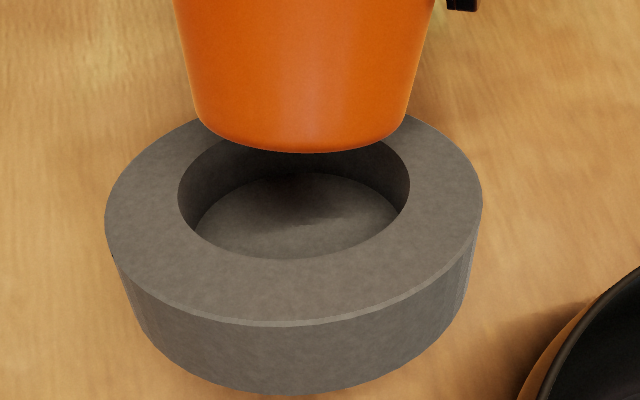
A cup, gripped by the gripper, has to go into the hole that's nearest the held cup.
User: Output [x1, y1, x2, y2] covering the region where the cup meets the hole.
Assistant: [20, 0, 400, 380]
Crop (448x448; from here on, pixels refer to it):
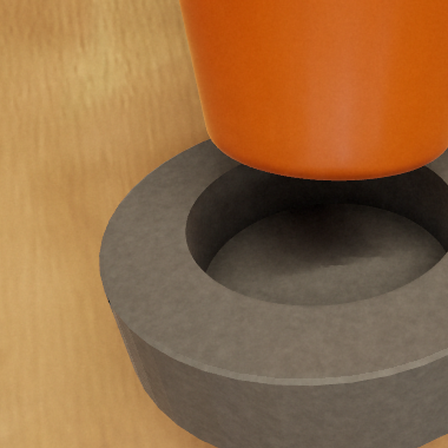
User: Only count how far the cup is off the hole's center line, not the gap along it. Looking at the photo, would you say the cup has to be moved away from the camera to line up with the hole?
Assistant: No
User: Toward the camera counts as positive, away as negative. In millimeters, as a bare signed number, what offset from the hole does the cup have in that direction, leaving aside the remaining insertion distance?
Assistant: -7
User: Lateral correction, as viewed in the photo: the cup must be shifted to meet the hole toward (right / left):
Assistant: Left
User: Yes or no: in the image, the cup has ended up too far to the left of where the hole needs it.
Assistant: No
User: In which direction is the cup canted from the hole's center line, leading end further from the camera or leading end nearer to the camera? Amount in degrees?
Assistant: 9 deg nearer
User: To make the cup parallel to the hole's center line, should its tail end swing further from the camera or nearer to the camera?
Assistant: nearer
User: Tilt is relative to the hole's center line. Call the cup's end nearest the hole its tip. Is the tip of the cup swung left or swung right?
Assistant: It's swung left.
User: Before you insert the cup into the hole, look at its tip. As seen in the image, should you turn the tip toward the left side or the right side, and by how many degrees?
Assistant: The right side, 5 degrees
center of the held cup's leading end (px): (330, 139)
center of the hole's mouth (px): (322, 211)
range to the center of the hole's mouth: 15.2 cm
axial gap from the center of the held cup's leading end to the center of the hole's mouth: 15 mm
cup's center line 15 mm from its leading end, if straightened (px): (326, 80)
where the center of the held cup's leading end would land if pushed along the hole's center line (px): (334, 193)
